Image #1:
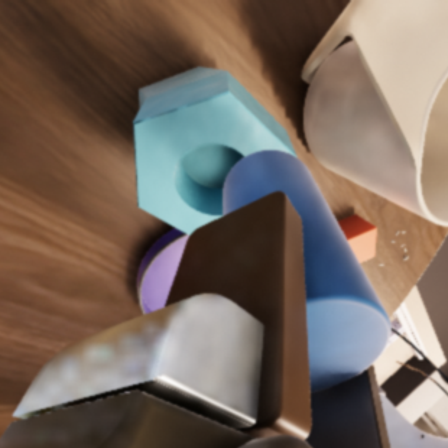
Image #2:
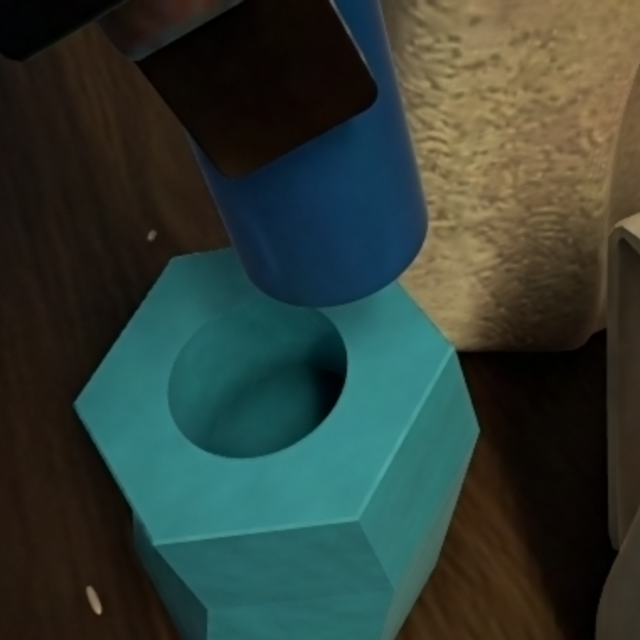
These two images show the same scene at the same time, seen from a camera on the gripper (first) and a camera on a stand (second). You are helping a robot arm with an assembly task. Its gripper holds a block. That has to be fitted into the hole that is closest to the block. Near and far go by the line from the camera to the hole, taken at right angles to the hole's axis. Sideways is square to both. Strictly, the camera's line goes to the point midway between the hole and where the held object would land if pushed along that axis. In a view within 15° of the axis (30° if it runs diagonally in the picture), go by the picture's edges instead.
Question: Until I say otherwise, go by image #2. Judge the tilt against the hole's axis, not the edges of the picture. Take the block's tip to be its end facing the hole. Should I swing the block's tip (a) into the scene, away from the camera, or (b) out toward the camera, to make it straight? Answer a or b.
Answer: a

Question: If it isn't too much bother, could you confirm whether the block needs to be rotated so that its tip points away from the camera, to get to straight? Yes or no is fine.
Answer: Yes

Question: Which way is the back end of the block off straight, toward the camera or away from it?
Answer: Away from the camera, by 3°.

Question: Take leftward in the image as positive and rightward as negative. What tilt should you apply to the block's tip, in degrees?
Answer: -3°

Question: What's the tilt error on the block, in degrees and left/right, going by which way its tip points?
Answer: 3° left

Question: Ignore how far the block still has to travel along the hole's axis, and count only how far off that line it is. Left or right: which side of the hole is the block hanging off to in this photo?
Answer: right

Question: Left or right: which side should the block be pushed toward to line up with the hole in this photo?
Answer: left

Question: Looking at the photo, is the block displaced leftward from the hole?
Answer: No
